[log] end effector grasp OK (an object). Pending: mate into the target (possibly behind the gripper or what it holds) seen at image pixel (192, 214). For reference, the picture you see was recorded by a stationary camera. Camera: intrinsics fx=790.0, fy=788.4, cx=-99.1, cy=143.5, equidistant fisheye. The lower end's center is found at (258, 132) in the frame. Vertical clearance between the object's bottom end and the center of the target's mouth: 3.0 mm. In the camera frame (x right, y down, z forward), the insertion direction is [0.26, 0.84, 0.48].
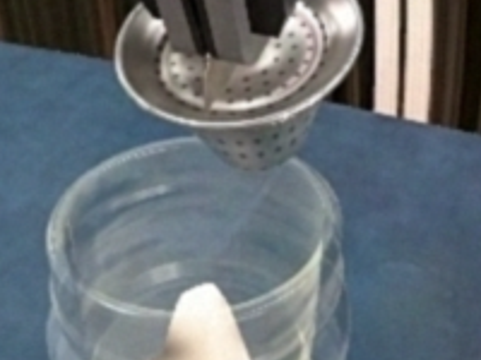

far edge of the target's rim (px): (193, 141)
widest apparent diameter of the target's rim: 263 px
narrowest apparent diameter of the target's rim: 166 px
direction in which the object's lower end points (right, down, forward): [0.45, 0.65, 0.61]
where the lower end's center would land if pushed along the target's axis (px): (259, 144)
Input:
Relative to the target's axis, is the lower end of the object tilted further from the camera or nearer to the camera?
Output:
further
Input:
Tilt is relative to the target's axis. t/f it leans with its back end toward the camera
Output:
true
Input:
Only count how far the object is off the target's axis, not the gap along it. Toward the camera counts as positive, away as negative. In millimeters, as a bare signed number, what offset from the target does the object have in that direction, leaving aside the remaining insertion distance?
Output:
-22.0
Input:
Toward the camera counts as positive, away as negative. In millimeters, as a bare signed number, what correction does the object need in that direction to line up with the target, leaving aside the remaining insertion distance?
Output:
22.0
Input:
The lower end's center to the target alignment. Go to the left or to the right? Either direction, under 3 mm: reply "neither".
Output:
left
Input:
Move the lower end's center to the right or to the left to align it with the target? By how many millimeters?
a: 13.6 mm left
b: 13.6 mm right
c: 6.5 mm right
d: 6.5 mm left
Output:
a
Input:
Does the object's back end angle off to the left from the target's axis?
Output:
yes
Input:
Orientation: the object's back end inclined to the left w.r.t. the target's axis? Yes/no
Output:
yes
